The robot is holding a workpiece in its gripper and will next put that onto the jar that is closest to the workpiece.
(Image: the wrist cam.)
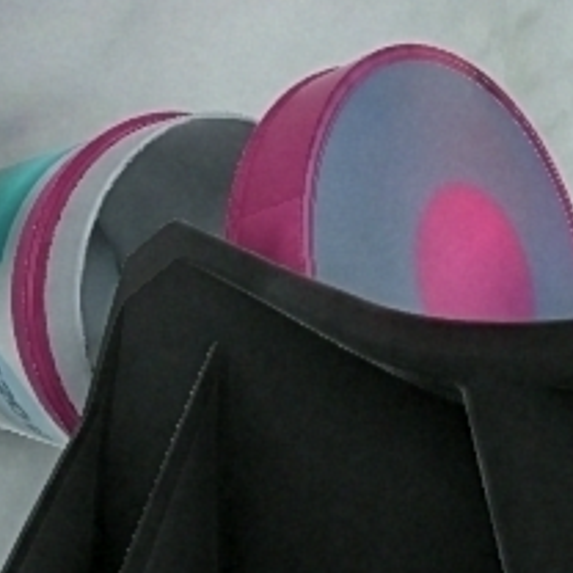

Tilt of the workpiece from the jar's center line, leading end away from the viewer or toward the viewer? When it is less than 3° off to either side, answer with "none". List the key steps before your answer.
Leading end at (414, 297)
10 mm back along its center line: (467, 284)
If it were straight, that would be at (469, 296)
The difference has a component of 0.6 px toward the viewer
At about 3.82 px/mm, that's 0.6 / 3.82 = 0.2 mm
Its rear end leans asin(0.2 / 10) = 1° that way, so its leading end points away from the viewer
Answer: none
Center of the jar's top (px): (239, 298)
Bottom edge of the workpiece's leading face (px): (451, 535)
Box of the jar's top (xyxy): [74, 109, 362, 487]
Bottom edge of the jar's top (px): (244, 486)
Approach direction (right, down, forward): [-0.82, 0.05, 0.56]
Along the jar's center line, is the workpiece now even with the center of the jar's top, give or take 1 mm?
No
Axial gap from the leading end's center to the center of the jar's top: 39.5 mm
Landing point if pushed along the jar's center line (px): (242, 298)
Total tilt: 10°
